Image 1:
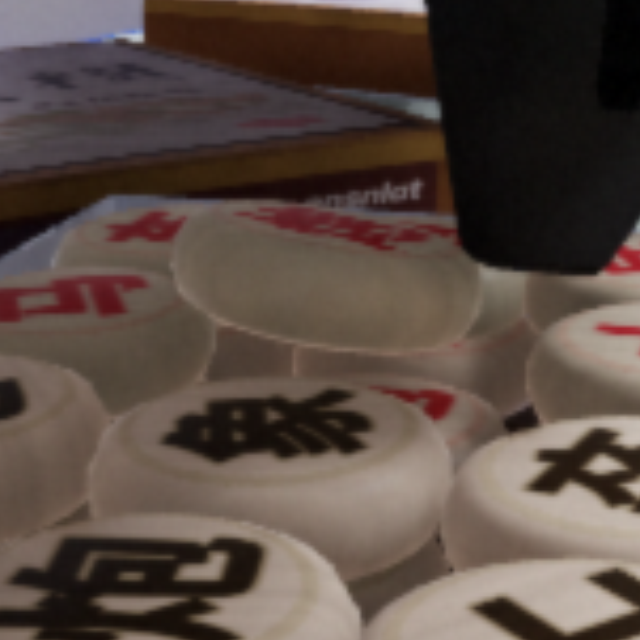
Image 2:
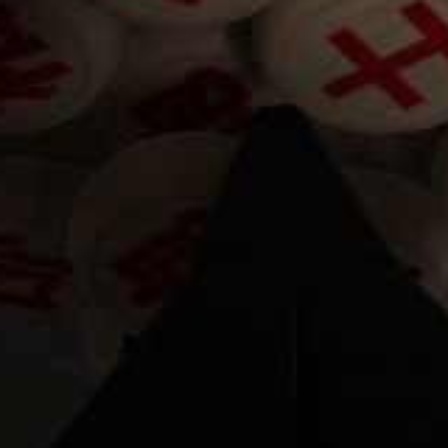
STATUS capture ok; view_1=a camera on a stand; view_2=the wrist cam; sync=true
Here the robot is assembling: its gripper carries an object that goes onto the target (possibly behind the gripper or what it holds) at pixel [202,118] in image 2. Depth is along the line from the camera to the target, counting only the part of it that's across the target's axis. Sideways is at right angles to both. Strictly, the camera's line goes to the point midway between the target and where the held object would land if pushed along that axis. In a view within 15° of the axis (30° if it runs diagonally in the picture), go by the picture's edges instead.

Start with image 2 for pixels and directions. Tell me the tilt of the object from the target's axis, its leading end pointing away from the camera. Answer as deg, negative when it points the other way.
11
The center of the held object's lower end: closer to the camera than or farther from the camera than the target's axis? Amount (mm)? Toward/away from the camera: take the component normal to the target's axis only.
farther, 4 mm
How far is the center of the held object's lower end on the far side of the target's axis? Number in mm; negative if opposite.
4
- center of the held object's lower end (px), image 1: (319, 320)
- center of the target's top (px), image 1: (362, 412)
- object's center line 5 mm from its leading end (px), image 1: (329, 262)
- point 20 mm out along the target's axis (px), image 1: (365, 185)
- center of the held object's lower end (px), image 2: (196, 210)
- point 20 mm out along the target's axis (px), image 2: (194, 289)
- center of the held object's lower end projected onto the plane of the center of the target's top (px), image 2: (199, 140)
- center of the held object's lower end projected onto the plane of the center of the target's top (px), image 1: (320, 420)
